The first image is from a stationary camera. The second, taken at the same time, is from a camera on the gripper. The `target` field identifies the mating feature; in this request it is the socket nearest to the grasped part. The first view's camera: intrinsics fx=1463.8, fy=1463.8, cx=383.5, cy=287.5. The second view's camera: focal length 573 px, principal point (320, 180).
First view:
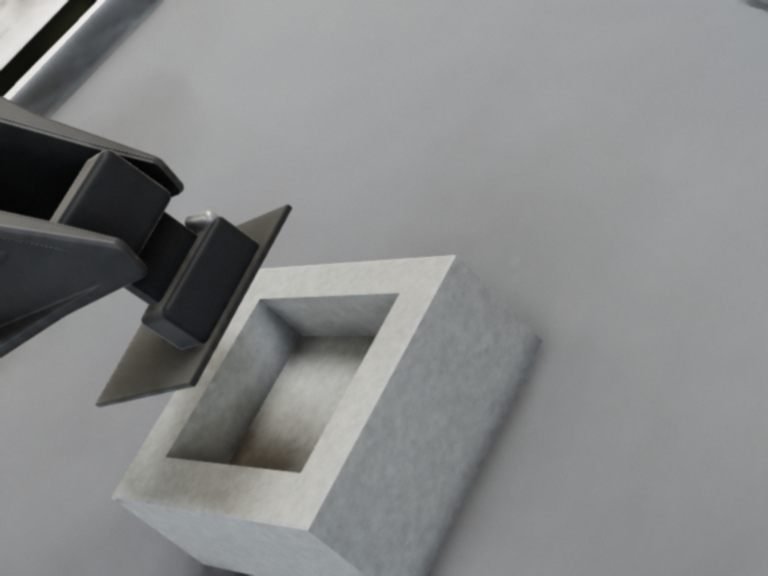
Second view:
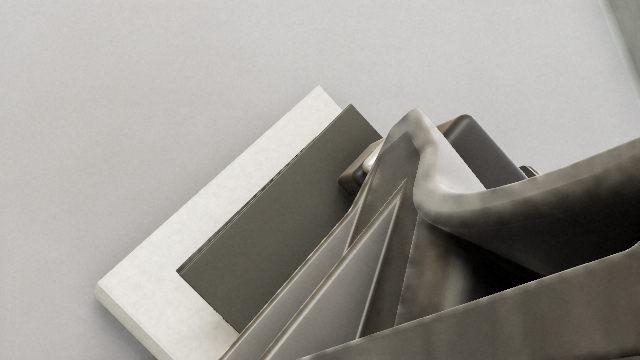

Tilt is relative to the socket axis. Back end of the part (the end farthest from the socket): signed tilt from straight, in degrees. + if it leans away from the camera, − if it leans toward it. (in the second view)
-8°

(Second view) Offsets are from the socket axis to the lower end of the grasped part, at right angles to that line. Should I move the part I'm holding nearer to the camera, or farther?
I should move it farther.

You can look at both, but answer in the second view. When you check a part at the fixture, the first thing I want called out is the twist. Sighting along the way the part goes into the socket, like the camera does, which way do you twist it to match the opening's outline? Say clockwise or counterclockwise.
clockwise

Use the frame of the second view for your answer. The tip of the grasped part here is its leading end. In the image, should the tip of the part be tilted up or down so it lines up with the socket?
down

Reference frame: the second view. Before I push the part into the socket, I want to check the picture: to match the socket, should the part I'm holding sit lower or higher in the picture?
higher

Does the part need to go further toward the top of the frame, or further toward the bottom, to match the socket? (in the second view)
Further toward the top

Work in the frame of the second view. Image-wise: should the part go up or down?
Up
